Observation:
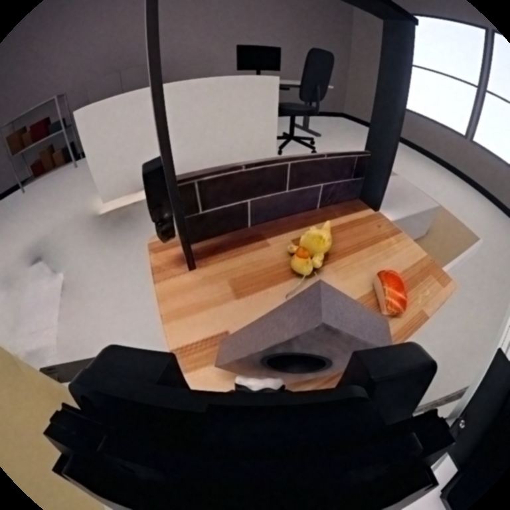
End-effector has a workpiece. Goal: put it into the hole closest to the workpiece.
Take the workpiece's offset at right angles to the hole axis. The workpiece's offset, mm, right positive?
-22.9 mm

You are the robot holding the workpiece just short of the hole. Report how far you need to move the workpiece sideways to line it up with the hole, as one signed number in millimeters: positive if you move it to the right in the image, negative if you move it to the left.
+22.9 mm

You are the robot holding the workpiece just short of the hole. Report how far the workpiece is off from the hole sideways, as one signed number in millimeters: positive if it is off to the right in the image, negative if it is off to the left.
-22.9 mm

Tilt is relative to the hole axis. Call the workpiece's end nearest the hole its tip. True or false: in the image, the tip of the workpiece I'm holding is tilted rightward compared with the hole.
False

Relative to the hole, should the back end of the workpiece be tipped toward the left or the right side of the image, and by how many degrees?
Toward the left side, 4 degrees

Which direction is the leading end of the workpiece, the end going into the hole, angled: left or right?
left

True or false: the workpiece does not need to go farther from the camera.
True

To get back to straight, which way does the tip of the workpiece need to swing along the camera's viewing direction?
Away from the camera

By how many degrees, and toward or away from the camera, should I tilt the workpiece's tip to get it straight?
16 degrees, away from the camera.

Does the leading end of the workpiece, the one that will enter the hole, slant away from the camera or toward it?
toward
